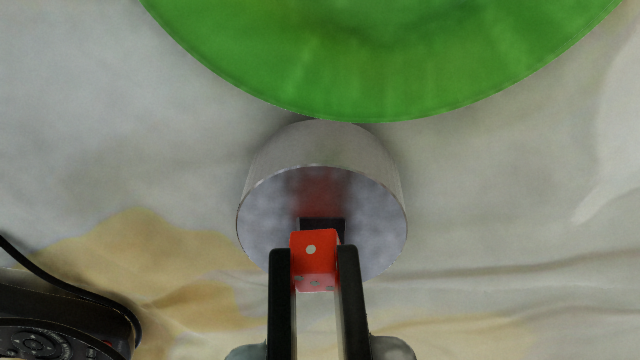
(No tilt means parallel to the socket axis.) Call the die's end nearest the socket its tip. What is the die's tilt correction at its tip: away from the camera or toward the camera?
The tip needs 15° away from the camera.
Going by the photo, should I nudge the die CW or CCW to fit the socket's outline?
Nudge it 10° CW.
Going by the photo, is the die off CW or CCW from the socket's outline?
It's off 10° CCW.
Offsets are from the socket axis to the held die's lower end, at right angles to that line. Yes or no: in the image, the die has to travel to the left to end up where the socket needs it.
No
